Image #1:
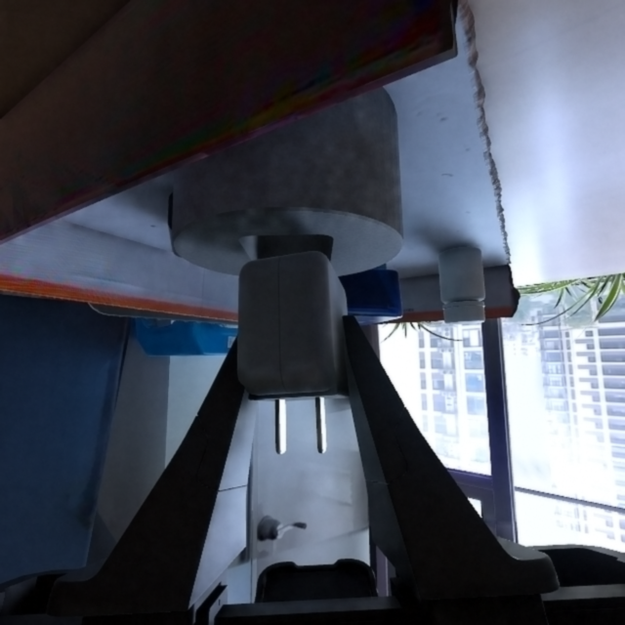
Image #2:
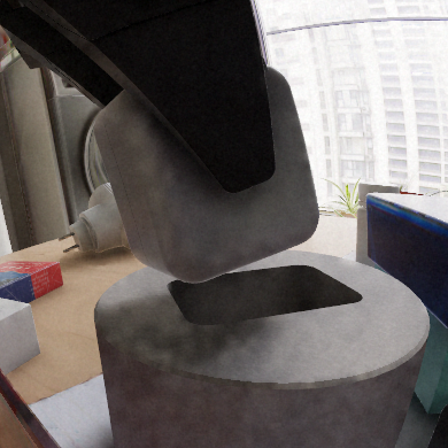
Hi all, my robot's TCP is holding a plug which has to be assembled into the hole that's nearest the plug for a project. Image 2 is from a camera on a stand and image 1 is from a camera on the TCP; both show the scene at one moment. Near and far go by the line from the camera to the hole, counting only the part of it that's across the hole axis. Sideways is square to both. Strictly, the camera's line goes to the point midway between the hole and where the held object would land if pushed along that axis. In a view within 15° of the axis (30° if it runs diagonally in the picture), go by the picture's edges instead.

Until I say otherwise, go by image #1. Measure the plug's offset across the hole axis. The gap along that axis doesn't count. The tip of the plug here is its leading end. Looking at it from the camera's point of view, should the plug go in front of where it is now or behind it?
behind

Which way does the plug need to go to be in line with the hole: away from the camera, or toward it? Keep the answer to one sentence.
It needs to go away from the camera.

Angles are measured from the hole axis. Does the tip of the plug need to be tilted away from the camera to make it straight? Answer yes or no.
no

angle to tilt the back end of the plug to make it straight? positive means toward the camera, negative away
-9°

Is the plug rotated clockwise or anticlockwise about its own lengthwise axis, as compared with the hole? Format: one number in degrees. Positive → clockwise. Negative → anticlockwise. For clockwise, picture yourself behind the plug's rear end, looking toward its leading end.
-14

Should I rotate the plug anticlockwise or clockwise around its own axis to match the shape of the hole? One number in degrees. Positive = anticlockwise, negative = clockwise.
-14

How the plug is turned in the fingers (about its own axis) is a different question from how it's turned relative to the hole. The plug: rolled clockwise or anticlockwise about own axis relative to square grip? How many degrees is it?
anticlockwise, 15°

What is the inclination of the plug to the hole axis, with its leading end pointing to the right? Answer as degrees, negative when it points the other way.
-1
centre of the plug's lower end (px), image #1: (297, 273)
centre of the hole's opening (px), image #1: (290, 255)
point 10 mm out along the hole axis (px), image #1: (290, 281)
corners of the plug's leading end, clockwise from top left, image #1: (241, 257), (321, 245), (342, 285), (280, 293)
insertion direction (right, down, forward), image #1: [-0.02, -0.99, 0.13]
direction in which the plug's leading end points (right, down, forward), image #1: [-0.04, -0.96, 0.28]
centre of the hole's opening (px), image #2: (262, 289)
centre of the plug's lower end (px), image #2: (230, 254)
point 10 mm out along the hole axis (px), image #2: (262, 248)
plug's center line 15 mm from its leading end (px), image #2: (216, 193)
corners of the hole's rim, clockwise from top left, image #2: (163, 281), (307, 263), (371, 300), (190, 328)
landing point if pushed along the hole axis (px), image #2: (231, 288)
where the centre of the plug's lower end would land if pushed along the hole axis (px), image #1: (297, 249)

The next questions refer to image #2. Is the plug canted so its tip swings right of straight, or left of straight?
Right

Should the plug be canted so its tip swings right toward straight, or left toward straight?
Left
